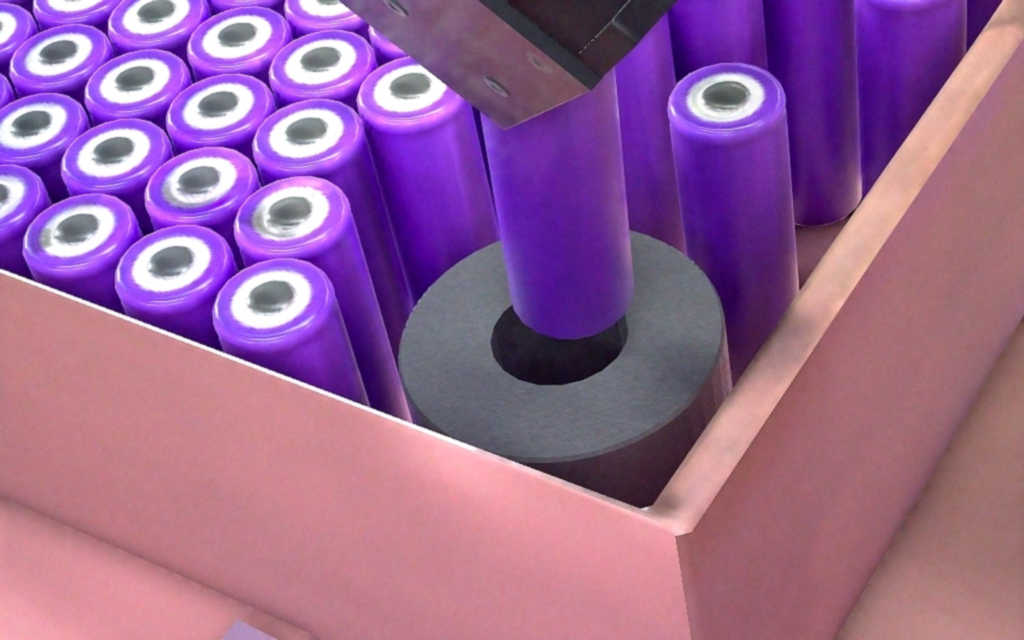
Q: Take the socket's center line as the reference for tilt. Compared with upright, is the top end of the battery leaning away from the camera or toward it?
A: toward
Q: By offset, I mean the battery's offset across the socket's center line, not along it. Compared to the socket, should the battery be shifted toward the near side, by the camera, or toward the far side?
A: Toward the near side, 1.1 mm.
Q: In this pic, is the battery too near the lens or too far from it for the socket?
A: Too far
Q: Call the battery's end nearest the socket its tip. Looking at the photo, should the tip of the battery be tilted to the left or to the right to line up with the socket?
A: To the right.
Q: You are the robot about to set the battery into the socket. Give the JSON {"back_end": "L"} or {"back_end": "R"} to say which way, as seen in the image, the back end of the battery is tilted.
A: {"back_end": "R"}
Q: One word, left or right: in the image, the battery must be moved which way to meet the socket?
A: left
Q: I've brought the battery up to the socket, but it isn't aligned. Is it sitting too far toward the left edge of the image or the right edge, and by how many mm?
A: The right edge, 3.0 mm
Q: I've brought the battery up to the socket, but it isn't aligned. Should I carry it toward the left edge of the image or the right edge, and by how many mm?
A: The left edge, 3.0 mm
